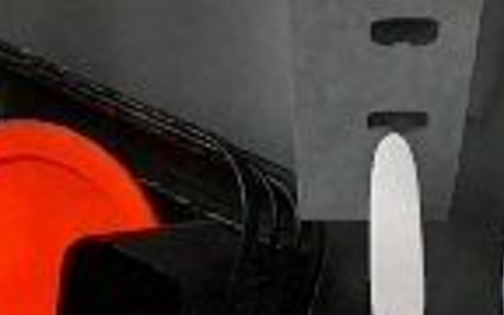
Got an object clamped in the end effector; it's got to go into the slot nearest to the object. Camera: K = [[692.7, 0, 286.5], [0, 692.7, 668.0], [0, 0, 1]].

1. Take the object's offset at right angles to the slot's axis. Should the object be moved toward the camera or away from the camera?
away from the camera
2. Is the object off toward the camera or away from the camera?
toward the camera
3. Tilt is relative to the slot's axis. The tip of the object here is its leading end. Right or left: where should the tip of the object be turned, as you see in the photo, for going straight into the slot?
right
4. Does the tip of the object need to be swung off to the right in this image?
Yes.
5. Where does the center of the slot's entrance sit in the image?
(397, 123)
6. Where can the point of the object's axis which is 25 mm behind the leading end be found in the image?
(395, 197)
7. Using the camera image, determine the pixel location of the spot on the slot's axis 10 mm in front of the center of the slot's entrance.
(395, 145)
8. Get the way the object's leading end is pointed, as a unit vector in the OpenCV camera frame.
[0.02, -0.96, 0.29]
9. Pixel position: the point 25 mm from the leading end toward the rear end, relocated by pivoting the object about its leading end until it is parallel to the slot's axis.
(388, 196)
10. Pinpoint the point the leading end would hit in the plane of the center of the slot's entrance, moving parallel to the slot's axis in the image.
(395, 100)
